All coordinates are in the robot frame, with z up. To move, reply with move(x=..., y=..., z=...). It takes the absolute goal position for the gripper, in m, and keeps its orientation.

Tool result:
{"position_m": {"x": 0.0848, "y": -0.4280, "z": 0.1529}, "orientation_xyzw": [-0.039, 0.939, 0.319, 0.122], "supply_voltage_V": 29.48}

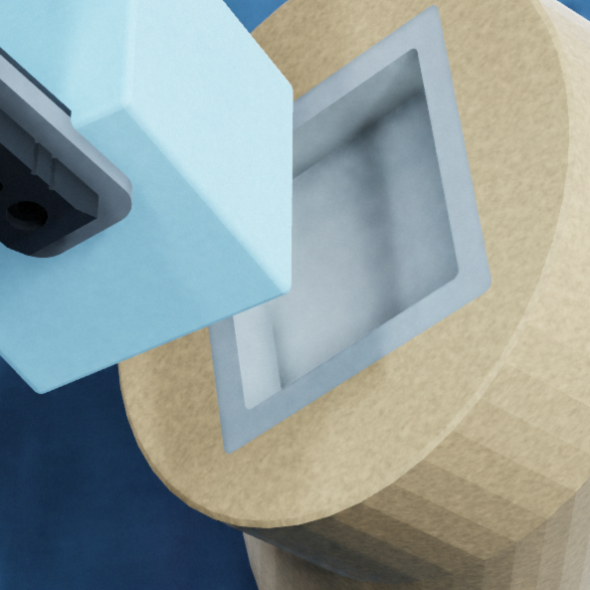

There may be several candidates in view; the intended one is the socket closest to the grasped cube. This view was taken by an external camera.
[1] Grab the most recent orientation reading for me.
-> [-0.039, 0.939, 0.319, 0.122]

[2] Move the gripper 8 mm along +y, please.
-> move(x=0.0848, y=-0.4200, z=0.1529)
